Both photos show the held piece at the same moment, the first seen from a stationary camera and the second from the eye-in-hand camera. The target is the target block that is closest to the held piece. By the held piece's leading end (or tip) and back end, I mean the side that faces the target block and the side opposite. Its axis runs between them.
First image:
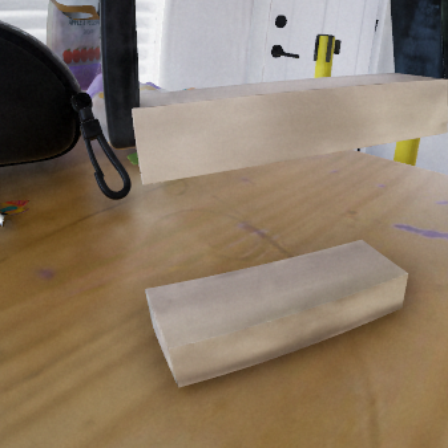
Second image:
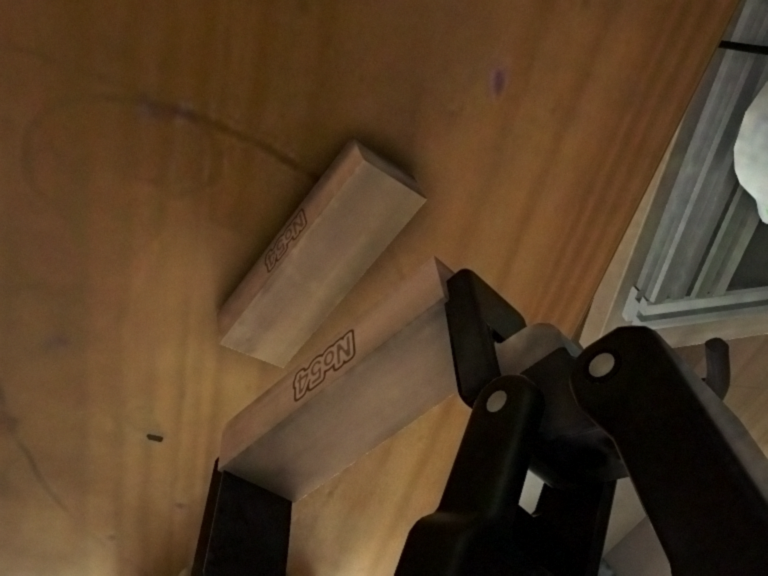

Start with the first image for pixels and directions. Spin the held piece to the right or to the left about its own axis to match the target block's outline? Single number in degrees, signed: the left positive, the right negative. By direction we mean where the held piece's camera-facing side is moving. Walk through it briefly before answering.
Across its leading end, its midline runs from (141, 168) to (419, 125)
Matched to the target block, that would run from (143, 174) to (410, 123)
So it's rolled about 7° to the left
=> -7
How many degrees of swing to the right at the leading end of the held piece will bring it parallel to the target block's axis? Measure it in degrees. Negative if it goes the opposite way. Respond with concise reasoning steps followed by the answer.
Leading end at (296, 144)
10 mm back along its center line: (294, 103)
If it were straight, that would be at (300, 104)
The difference has a component of 5.9 px to the left
At about 4.18 px/mm, that's 5.9 / 4.18 = 1.4 mm
Its back end leans asin(1.4 / 10) = 8° that way, so its leading end points to the right
=> -8
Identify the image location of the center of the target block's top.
(283, 285)
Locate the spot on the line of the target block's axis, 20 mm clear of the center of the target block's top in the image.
(284, 224)
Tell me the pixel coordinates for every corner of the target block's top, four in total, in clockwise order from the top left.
(143, 287), (362, 238), (410, 273), (167, 349)
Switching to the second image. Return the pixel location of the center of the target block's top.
(319, 274)
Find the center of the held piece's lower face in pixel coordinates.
(354, 370)
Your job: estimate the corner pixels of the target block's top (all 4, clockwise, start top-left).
(363, 157), (429, 199), (283, 369), (216, 344)
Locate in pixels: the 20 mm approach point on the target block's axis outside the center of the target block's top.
(331, 316)
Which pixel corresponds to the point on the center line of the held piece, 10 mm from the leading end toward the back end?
(356, 400)
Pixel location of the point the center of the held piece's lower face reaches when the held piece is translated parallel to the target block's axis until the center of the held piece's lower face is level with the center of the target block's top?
(325, 272)
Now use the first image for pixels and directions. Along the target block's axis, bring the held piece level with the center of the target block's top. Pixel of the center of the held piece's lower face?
(289, 286)
